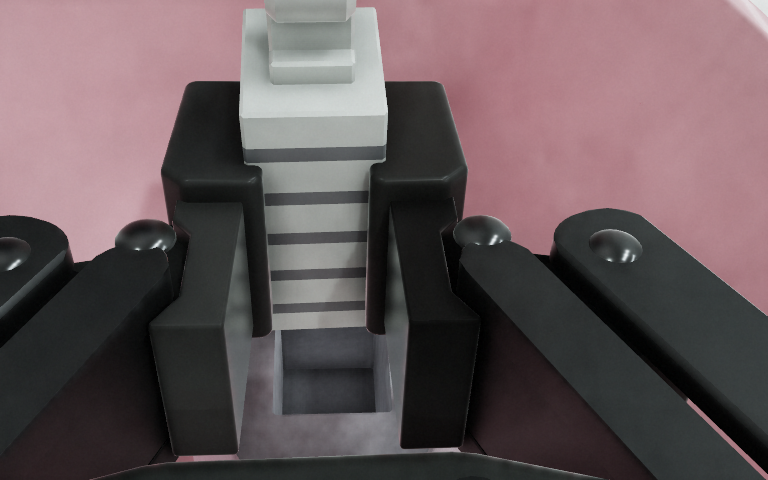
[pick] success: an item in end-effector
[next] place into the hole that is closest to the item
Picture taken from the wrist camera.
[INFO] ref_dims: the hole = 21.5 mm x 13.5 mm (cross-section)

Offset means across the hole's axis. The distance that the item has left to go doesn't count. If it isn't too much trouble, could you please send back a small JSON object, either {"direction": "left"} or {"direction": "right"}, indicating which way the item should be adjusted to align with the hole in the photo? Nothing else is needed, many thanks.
{"direction": "right"}
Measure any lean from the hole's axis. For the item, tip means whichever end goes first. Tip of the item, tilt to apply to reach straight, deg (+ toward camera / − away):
4°
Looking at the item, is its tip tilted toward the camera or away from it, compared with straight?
away
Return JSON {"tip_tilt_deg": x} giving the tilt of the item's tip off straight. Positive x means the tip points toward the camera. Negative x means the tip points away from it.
{"tip_tilt_deg": -4}
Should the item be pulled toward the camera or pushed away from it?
pulled
